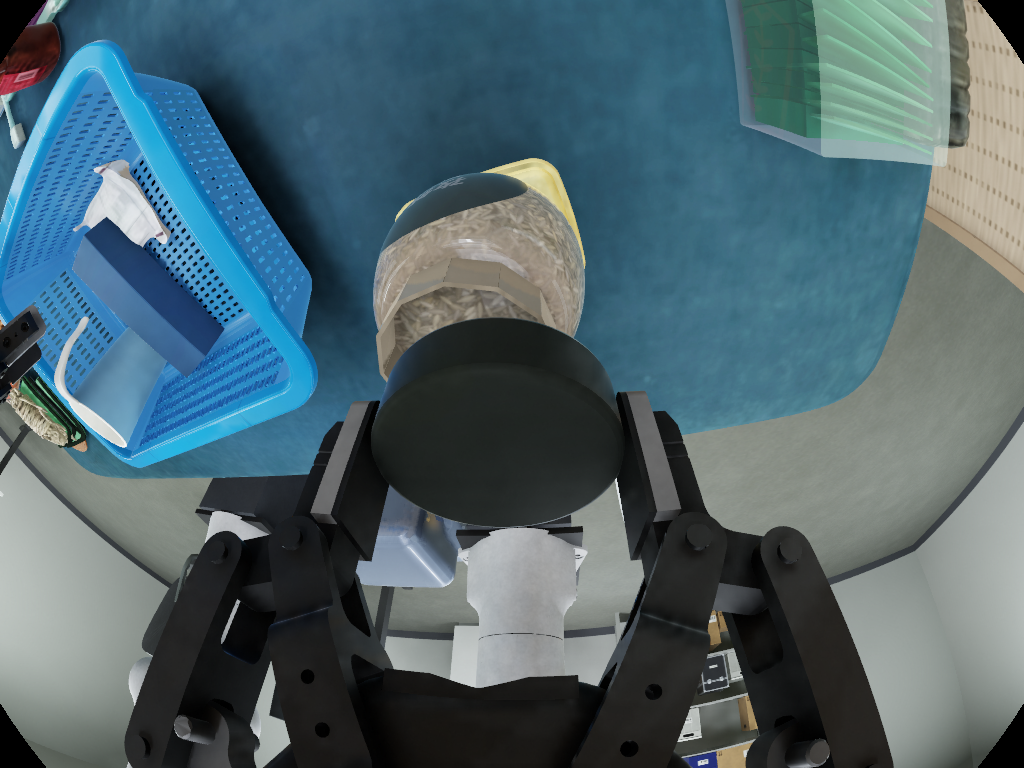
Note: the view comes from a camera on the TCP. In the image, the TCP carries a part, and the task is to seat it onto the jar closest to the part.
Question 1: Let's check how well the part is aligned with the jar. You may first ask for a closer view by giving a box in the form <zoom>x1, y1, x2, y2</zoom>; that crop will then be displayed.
<zoom>290, 140, 780, 630</zoom>
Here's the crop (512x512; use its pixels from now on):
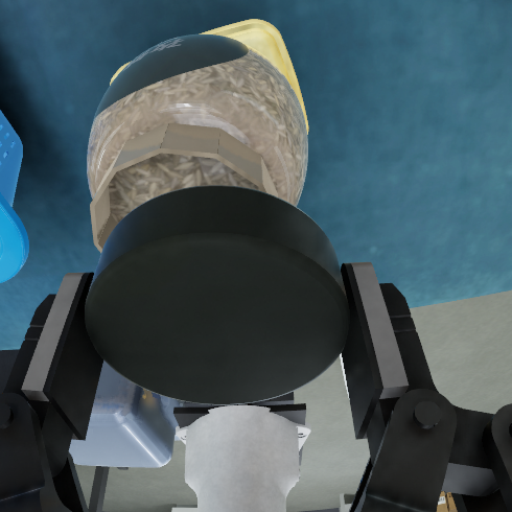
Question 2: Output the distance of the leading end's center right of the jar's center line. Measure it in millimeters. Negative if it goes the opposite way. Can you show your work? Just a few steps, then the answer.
Leading end at (218, 283), jar at (183, 234)
Gap along the axis ≈ 16.9 mm
Pushed straight on, it lands at (221, 242)
Its miss has a component of 39.2 px right
Scale that way ≈ 3.43 px/mm
Offset = 39.2 / 3.43 = 11.4 mm
Answer: 11.4
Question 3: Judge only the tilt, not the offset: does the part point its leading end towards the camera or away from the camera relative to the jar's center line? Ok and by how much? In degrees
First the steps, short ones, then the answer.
Leading end at (218, 283)
10 mm back along its center line: (217, 312)
If it were straight, that would be at (217, 312)
The difference has a component of 0.1 px away from the camera
At about 2.64 px/mm, that's 0.1 / 2.64 = 0.0 mm
Its tail end leans asin(0.0 / 10) = 0° that way
Answer: 0°
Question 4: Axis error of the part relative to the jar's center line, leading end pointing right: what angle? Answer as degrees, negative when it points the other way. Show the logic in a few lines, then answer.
Leading end at (218, 283)
10 mm back along its center line: (217, 312)
If it were straight, that would be at (217, 312)
The difference has a component of 0.6 px right
At about 4.02 px/mm, that's 0.6 / 4.02 = 0.1 mm
Its tail end leans asin(0.1 / 10) = 1° that way, so its leading end points left
Answer: -1
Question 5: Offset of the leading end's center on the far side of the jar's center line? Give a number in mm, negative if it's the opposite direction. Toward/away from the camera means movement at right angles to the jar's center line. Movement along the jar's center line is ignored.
1.4
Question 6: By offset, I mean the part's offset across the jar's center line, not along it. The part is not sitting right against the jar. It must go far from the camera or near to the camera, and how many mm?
Near to the camera, by 1.4 mm.
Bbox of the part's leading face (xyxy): [101, 182, 337, 352]
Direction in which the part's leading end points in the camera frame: [0.01, -0.67, 0.75]
